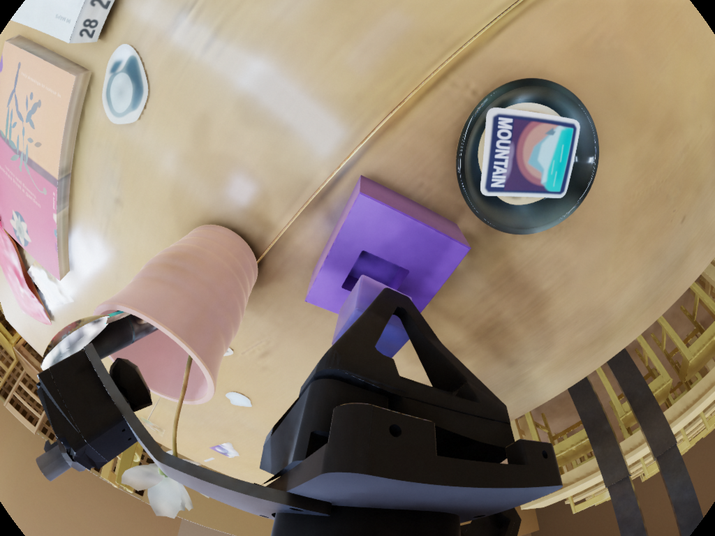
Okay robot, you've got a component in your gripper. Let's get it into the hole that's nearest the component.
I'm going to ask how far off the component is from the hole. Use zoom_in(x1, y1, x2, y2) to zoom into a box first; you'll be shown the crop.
zoom_in(300, 220, 420, 340)
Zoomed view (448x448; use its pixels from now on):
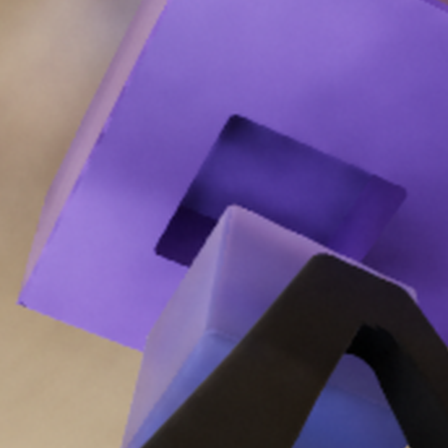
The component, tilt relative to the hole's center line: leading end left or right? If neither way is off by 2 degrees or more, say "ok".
right
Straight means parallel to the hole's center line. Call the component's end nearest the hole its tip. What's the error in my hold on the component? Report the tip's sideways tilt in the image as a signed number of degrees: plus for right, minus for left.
4°
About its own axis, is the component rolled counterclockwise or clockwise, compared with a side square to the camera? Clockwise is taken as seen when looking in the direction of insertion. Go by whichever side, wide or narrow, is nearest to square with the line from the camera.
clockwise
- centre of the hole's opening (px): [279, 222]
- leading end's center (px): [279, 312]
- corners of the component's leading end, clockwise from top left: [230, 198], [419, 288], [320, 411], [145, 334]
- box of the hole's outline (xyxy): [151, 112, 410, 319]
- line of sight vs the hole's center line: 36 degrees
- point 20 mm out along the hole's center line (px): [281, 303]
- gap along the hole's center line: 22.1 mm
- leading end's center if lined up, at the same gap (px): [281, 312]
